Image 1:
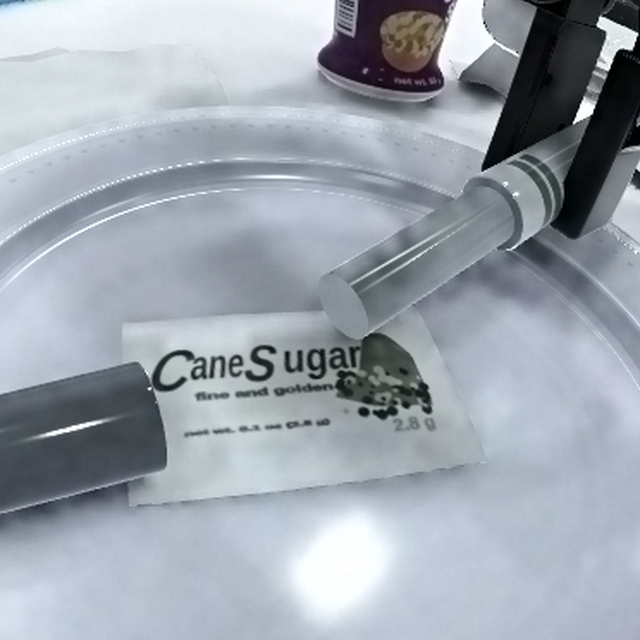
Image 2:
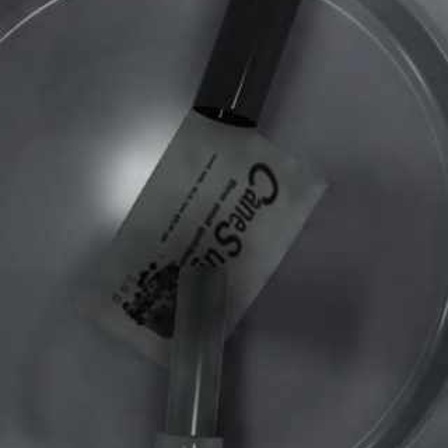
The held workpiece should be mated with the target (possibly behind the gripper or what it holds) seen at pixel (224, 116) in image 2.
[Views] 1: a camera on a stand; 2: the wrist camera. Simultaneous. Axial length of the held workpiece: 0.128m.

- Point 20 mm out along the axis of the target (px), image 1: x=287, y=381
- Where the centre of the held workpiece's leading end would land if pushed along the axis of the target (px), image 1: x=134, y=350
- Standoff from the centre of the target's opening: 3.09 cm
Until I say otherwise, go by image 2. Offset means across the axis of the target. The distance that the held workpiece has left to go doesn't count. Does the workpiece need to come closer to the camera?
No.
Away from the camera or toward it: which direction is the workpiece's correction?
Away from the camera.
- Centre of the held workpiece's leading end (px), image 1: x=342, y=307
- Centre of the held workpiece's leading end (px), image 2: x=204, y=270
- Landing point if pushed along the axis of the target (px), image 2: x=258, y=121
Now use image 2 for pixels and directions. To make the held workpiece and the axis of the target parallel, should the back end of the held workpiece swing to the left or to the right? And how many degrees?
Left, 15 degrees
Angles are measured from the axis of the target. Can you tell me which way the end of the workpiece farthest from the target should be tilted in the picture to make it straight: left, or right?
Left
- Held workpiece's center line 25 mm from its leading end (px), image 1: x=452, y=238
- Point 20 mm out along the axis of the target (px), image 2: x=191, y=211
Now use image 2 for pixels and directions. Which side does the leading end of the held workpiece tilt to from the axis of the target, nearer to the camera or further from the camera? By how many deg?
Further, 10 degrees
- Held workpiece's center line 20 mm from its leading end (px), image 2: x=196, y=362
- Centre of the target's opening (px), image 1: x=148, y=416
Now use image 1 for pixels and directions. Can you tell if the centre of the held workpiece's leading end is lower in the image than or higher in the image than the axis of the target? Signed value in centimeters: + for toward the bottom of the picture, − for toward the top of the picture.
-0.86
